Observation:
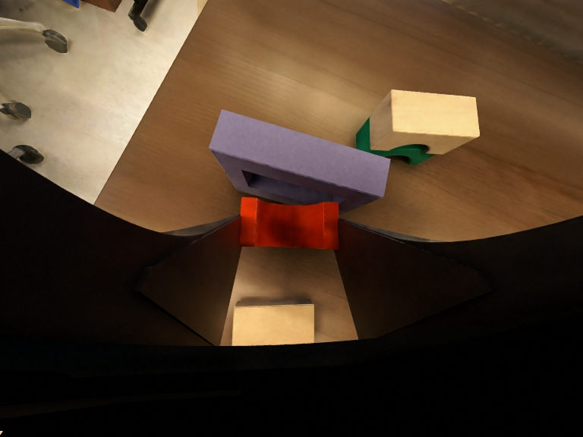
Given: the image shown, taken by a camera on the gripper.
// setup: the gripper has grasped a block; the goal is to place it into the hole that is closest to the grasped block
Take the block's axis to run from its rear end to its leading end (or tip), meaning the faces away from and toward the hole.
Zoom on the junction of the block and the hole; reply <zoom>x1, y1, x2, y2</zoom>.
<zoom>190, 100, 390, 300</zoom>
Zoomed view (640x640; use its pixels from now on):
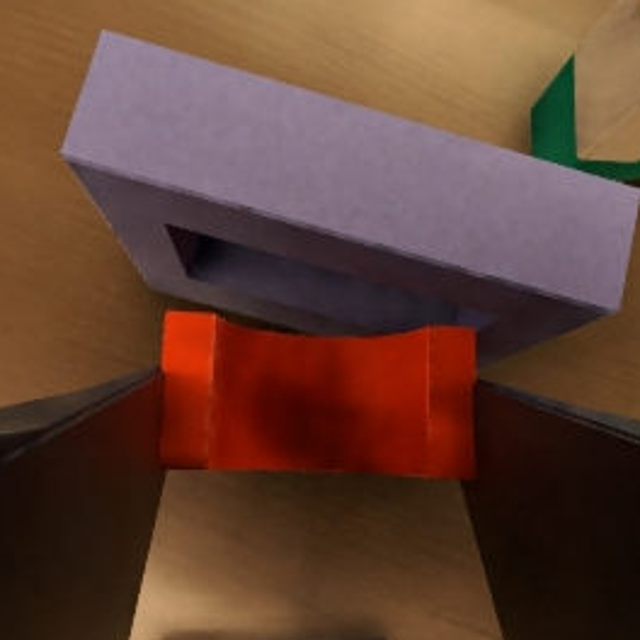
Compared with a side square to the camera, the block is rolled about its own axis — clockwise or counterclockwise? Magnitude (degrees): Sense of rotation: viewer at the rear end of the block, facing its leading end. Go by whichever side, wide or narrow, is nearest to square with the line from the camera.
Clockwise, 5°
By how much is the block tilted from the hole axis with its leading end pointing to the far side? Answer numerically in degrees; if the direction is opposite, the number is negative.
-1
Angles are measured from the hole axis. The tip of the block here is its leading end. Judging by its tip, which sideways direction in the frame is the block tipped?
Left
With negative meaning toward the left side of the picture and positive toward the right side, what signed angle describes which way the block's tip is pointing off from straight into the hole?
-12°
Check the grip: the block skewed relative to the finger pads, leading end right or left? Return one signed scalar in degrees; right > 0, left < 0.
1
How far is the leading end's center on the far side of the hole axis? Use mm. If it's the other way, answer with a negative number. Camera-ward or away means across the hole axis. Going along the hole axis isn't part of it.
2.2
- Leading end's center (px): (318, 332)
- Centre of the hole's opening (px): (326, 295)
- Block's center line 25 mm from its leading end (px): (313, 450)
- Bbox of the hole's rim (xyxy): [163, 222, 501, 349]
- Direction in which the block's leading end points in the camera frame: [0.04, -0.99, 0.12]
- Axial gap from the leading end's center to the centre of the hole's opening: 7.6 mm
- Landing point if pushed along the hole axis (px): (326, 298)
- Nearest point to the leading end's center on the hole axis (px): (317, 329)
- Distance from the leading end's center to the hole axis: 2.2 mm
